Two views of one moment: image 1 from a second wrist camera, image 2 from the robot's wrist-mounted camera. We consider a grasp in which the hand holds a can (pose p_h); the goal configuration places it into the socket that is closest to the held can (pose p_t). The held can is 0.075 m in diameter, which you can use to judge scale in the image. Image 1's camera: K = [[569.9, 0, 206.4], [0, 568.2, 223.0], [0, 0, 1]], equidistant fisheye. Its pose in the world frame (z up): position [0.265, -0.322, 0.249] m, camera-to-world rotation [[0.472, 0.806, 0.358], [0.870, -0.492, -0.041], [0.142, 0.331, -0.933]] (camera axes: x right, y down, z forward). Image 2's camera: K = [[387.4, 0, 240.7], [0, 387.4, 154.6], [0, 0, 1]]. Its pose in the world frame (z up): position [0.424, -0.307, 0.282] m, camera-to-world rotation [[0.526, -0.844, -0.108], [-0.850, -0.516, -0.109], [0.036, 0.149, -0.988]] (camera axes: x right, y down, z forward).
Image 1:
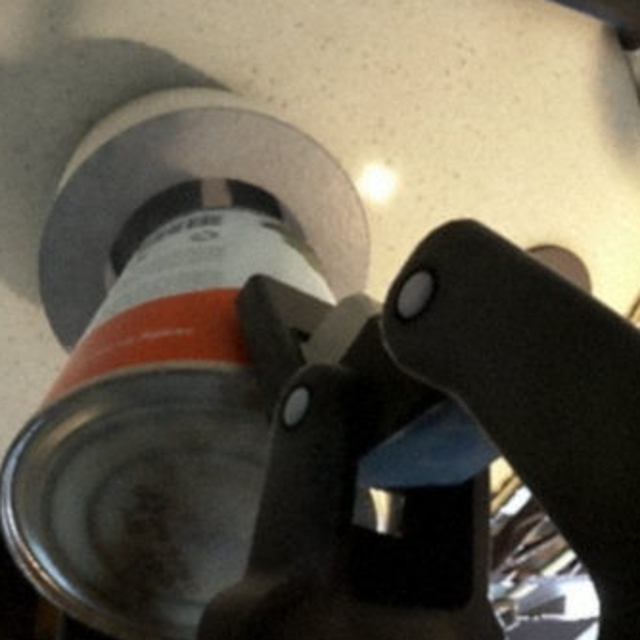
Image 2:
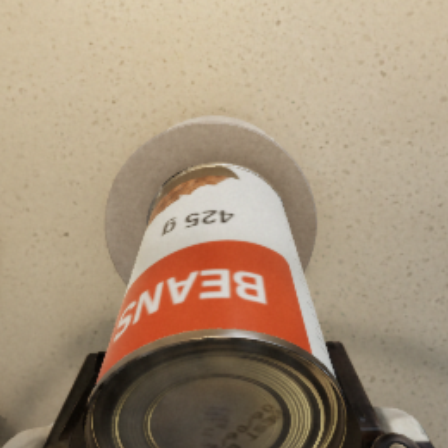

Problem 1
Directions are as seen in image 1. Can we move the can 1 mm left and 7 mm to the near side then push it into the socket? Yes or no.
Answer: No. Tilt the can's tail end 9° right and 9° to the far side, pivoting on its leading end. Then make that move, and push it straight in.
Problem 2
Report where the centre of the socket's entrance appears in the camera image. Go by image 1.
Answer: (210, 278)
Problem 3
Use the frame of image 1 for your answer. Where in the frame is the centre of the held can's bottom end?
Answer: (224, 310)
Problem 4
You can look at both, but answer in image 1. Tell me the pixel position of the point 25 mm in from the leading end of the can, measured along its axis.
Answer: (221, 341)
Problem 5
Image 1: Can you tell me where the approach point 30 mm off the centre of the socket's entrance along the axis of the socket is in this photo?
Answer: (225, 318)
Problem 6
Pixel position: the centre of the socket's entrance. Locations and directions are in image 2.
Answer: (211, 227)
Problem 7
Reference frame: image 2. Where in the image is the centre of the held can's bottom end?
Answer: (218, 224)
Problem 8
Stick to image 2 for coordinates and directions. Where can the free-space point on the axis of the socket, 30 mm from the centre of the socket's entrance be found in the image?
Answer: (209, 247)
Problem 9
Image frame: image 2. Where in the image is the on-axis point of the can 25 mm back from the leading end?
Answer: (218, 252)
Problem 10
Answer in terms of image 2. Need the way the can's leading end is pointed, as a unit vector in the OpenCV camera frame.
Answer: [-0.05, -0.37, 0.93]
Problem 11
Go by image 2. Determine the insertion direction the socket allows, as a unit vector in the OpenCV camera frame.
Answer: [-0.04, -0.15, 0.99]
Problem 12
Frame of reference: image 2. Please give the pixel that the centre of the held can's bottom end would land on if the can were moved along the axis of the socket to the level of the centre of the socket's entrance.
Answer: (219, 217)
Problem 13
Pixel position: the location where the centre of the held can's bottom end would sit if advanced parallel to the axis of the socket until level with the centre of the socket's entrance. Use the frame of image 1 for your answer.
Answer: (218, 294)
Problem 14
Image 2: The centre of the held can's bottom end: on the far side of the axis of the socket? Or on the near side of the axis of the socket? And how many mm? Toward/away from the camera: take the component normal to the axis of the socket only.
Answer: near side, 6 mm
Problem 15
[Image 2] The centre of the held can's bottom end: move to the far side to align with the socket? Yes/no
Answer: yes
